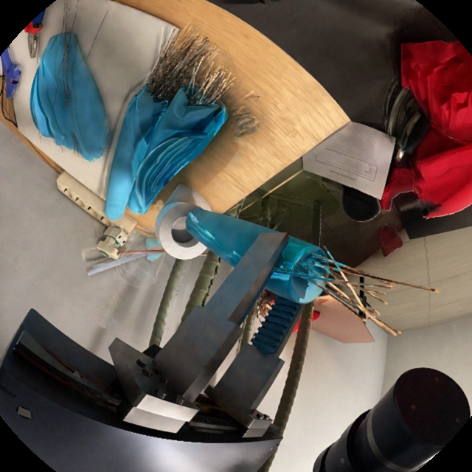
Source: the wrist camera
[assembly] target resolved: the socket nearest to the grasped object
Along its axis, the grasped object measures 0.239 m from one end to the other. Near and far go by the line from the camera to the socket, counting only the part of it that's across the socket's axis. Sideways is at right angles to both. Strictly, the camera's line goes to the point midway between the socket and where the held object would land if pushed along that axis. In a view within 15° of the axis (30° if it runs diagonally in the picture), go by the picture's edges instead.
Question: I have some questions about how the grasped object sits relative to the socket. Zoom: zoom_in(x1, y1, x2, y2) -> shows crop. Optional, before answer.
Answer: zoom_in(110, 180, 250, 320)
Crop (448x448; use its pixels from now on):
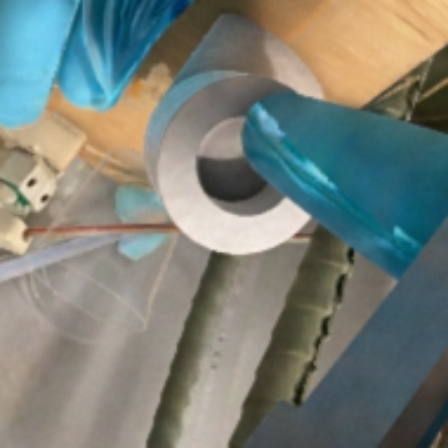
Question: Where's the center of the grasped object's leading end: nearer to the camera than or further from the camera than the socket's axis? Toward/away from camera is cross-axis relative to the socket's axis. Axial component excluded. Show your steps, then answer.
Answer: Leading end at (286, 138), socket at (246, 167)
Gap along the axis ≈ 3.0 mm
Pushed straight in, it lands at (283, 137)
Its miss has a component of 18.3 px further from the camera
Scale that way ≈ 2.41 px/mm
Offset = 18.3 / 2.41 = 7.6 mm
So: further
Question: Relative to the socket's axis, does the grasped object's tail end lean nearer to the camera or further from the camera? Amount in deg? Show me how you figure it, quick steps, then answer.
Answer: If it were straight, the grasped object would be seen about 20° from end-on
It's seen about 20° from end-on
Its tail end leans 20 - 20 = 0°
So: 0°
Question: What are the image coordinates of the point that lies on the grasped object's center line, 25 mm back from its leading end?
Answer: (307, 149)
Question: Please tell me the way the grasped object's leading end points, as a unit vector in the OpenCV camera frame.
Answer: [-0.46, -0.21, 0.86]
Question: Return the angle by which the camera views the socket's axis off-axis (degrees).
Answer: 18°
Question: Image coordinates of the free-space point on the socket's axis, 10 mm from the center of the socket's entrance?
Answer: (253, 171)
